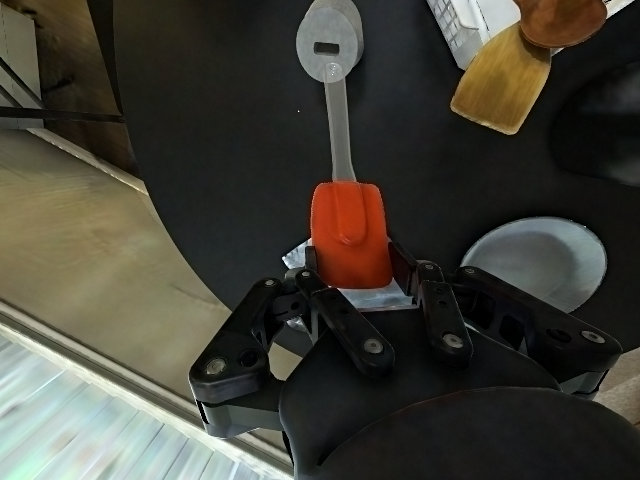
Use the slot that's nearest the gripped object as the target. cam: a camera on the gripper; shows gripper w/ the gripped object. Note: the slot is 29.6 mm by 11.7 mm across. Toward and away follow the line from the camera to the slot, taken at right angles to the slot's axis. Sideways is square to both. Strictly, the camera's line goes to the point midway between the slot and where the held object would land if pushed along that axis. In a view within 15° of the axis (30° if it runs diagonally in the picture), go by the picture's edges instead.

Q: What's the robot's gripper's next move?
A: Tilt the gripped object's rear end 15° left, pivoting on its leading end. Turn it 5° counterclockwise, as seen from its rear end. Shift the gripped object 11 mm left and 3 mm to the near side. Then slide it straight in.
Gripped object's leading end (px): (332, 63)
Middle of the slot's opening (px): (326, 49)
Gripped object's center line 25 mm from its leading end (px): (334, 77)
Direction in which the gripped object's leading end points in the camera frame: [-0.05, -0.91, 0.41]
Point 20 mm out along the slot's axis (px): (323, 57)
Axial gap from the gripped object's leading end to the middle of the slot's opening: 13 mm
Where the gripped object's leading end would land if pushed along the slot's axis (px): (334, 57)
